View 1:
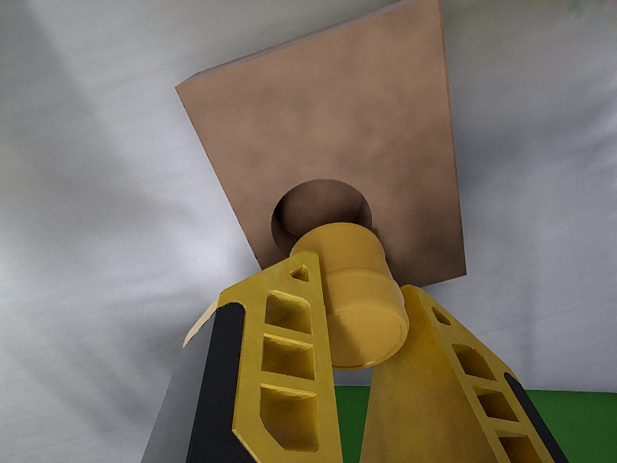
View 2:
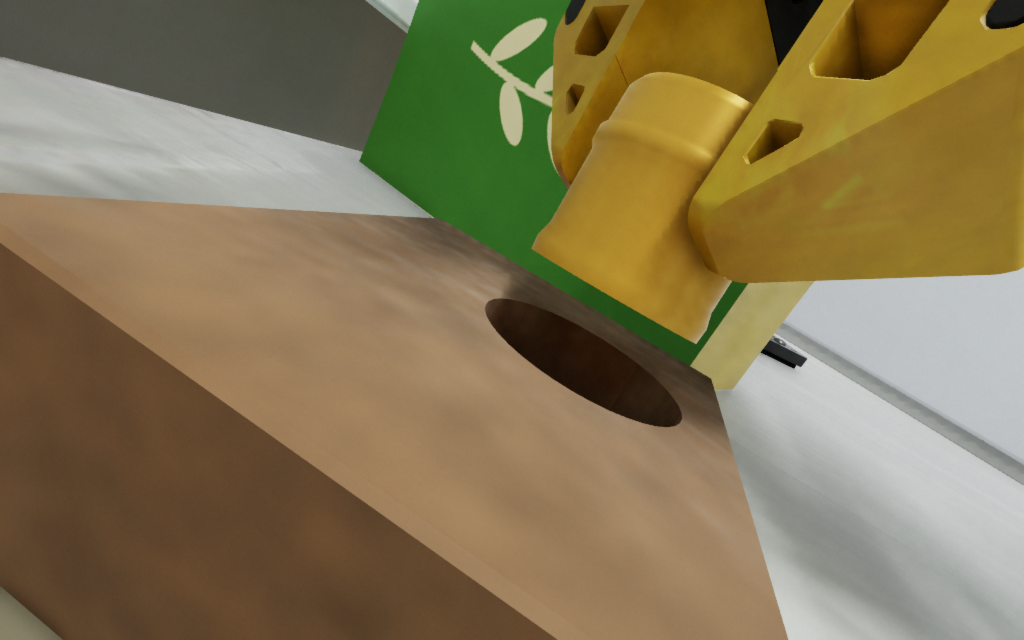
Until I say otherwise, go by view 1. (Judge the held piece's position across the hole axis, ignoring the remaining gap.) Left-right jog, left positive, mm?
2.3 mm
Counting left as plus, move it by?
2.3 mm
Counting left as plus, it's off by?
-2.3 mm
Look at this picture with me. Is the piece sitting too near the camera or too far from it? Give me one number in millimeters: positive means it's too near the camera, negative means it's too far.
-9.2 mm
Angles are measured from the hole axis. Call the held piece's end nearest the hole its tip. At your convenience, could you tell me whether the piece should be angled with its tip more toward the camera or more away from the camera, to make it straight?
Away
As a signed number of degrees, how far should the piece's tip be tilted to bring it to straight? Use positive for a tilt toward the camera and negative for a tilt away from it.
-7.1°
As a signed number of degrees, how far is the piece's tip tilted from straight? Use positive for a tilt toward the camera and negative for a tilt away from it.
+7.1°
